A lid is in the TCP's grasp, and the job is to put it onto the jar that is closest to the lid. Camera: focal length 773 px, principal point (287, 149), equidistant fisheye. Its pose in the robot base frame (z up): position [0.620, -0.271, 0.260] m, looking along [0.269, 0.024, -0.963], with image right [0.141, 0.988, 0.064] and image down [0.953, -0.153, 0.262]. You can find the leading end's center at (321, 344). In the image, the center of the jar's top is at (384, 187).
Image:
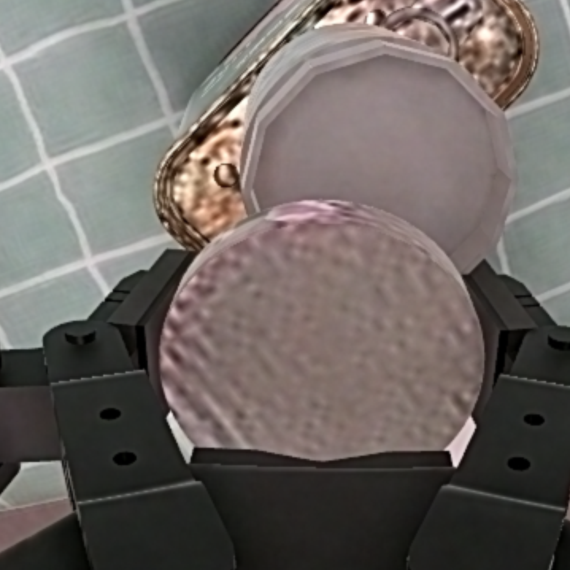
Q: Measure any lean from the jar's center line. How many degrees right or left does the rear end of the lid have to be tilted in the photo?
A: 6° right.

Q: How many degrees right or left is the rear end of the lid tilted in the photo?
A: 6° left.

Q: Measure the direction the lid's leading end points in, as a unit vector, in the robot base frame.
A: [0.02, 0.10, -0.99]

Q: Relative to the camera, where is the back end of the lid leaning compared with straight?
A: Toward the camera

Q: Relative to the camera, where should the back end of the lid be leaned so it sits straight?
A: Away from the camera

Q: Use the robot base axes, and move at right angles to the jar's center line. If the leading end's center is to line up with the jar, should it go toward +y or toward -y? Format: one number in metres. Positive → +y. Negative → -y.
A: 0.0148

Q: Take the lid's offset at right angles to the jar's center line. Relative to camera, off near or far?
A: Far

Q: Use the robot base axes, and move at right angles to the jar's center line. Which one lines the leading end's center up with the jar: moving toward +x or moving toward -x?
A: -x
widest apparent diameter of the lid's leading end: 304 px
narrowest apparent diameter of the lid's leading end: 265 px
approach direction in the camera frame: [-0.06, -0.26, 0.96]
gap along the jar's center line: 0.0052 m
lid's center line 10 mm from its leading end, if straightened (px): (328, 374)
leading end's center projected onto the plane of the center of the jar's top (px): (318, 330)
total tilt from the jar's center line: 6 deg
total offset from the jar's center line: 0.0296 m
